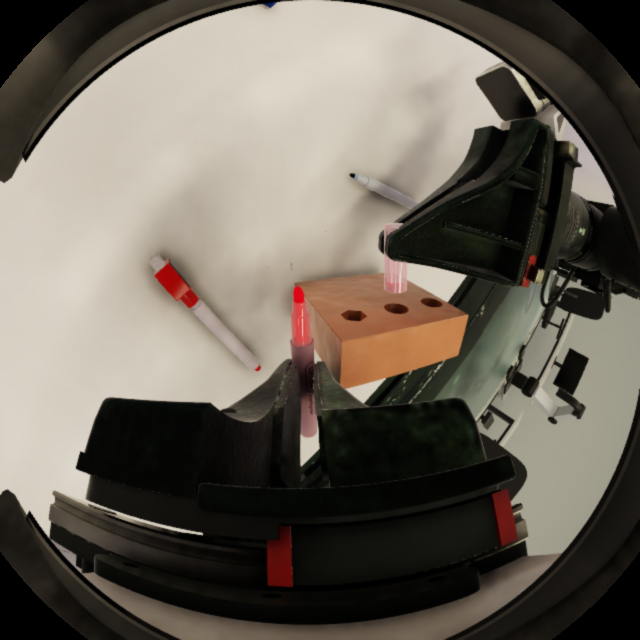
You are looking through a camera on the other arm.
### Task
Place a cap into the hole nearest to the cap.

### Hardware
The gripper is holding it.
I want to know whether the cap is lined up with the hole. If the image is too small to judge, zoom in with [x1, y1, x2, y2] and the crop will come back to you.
[310, 180, 460, 330]
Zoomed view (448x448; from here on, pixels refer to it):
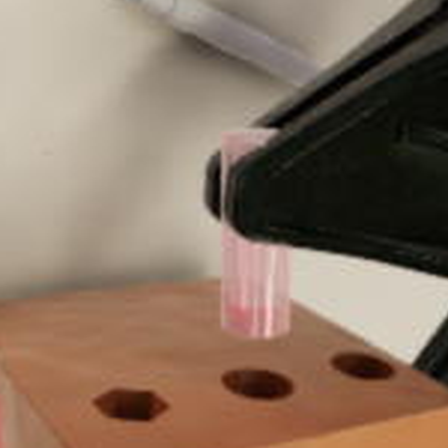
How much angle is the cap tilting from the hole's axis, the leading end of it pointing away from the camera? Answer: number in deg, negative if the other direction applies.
2
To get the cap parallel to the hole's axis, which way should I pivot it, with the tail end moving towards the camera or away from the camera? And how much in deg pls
Away, 2 degrees
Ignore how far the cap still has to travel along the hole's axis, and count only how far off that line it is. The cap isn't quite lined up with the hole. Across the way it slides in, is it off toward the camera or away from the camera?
away
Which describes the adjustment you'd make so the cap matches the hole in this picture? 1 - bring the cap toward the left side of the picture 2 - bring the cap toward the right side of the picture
2
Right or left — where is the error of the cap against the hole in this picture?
Left
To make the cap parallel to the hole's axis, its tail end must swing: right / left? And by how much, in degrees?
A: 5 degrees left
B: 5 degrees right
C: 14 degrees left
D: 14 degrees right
B
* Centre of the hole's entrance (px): (258, 383)
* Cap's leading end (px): (255, 325)
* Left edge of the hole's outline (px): (221, 379)
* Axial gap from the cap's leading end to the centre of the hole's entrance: 11 mm
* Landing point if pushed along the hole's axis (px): (249, 376)
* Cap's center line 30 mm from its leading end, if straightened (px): (268, 178)
